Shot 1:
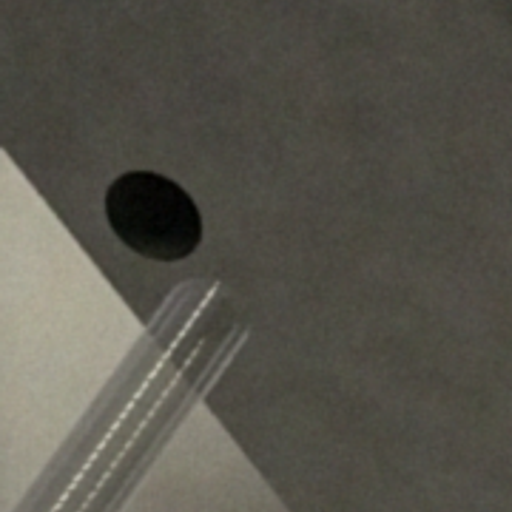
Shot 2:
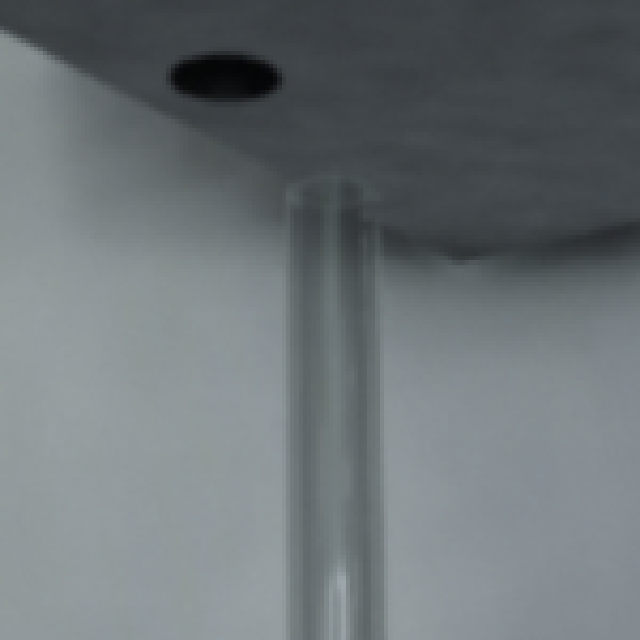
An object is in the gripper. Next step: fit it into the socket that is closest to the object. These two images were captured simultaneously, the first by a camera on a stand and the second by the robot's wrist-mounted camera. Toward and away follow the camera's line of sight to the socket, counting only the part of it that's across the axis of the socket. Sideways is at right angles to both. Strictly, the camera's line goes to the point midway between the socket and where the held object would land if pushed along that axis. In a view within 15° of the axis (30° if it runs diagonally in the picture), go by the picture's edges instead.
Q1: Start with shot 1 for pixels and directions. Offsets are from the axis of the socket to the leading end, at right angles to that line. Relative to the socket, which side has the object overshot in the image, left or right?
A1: Right
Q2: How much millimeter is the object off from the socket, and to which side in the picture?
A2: 7.9 mm to the right
